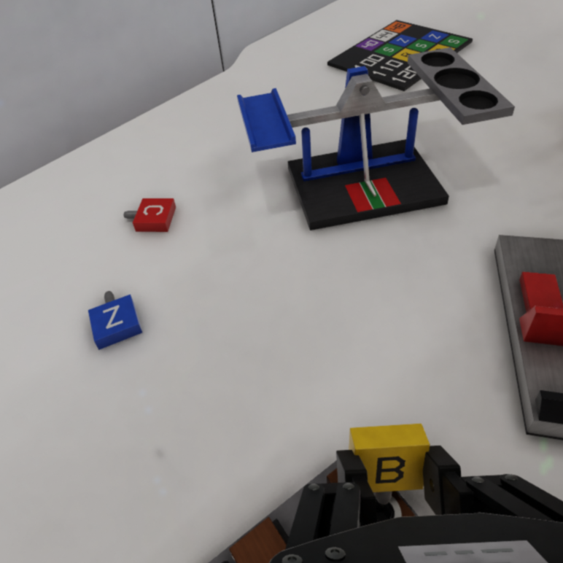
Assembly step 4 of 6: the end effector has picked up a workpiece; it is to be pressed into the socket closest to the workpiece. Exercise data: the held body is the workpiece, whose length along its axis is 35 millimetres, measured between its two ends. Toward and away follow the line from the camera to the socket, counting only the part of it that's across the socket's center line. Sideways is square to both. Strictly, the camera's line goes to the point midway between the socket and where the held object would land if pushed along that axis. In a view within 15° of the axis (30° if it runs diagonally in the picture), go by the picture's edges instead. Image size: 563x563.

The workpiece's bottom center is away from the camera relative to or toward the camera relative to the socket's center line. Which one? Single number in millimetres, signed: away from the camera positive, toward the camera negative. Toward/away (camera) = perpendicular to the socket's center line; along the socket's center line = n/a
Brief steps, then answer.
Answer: Bottom at (382, 499), socket at (382, 511)
Gap along the axis ≈ 2.1 mm
Pushed straight in, it lands at (382, 501)
Its miss has a component of 9.8 px away from the camera
Scale that way ≈ 2.79 px/mm
Offset = 9.8 / 2.79 = 3.5 mm
Answer: 3.5
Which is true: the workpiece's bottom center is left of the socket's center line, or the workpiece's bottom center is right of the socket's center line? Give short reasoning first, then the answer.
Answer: Bottom at (382, 499), socket at (382, 511)
Gap along the axis ≈ 2.1 mm
Pushed straight in, it lands at (382, 501)
Its miss has a component of 1.9 px left
Scale that way ≈ 2.83 px/mm
Offset = 1.9 / 2.83 = 0.7 mm
Answer: left
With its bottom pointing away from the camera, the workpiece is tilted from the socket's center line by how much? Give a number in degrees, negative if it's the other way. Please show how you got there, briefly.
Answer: Bottom at (382, 499)
30 mm back along its center line: (388, 445)
If it were straight, that would be at (388, 467)
The difference has a component of 22.9 px away from the camera
At about 2.86 px/mm, that's 22.9 / 2.86 = 8.0 mm
Its back end leans asin(8.0 / 30) = 15° that way, so its bottom points toward the camera
Answer: -15
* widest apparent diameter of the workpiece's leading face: 15 px
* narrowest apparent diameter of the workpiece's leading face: 12 px
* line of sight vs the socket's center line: 18 degrees
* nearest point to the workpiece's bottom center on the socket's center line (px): (382, 509)
